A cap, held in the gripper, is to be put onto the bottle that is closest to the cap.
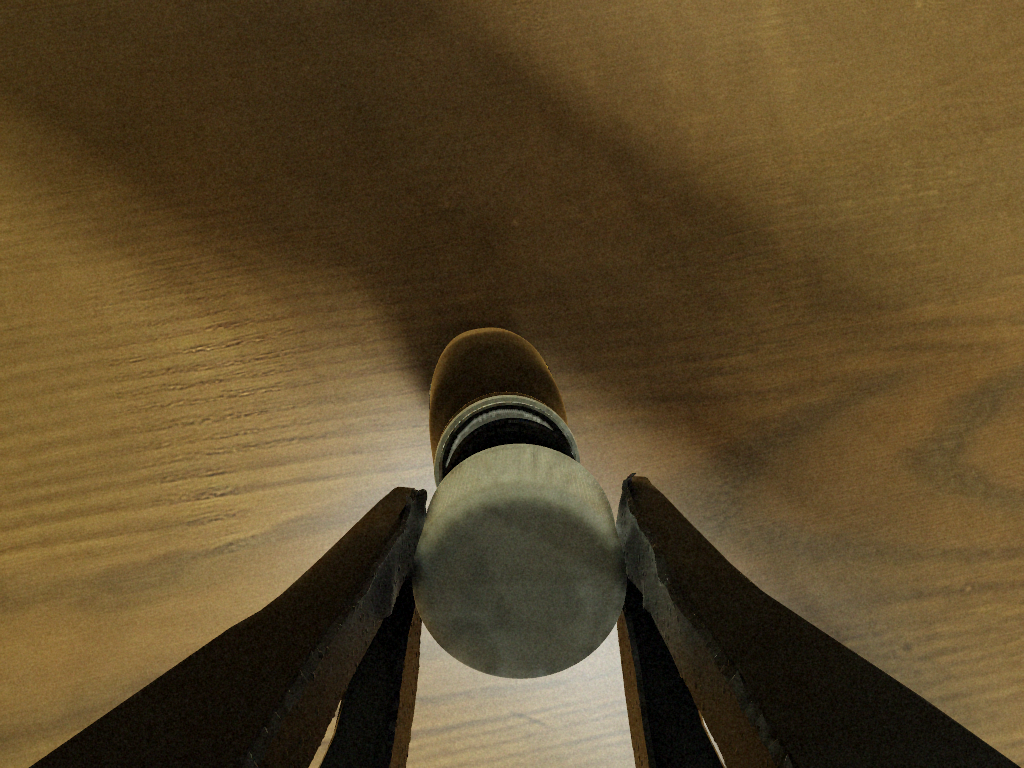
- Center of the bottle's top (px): (512,485)
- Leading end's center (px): (519,533)
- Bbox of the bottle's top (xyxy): [444, 418, 579, 550]
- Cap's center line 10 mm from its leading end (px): (519,565)
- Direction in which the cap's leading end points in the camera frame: [0.01, -0.21, 0.98]
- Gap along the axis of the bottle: 14.6 mm
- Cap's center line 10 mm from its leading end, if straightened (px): (525,558)
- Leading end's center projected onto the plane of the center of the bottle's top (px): (512,505)
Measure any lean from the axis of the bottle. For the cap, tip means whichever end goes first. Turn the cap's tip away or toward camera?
away
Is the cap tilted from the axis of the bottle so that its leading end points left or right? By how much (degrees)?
6° right
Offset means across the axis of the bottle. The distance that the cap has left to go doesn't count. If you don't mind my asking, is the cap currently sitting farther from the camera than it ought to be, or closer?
farther
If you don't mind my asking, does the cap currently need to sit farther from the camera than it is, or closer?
closer
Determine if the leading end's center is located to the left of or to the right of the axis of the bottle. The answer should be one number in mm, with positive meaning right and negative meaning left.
-0.9
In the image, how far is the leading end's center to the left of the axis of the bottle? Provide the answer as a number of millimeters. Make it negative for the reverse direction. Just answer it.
0.9
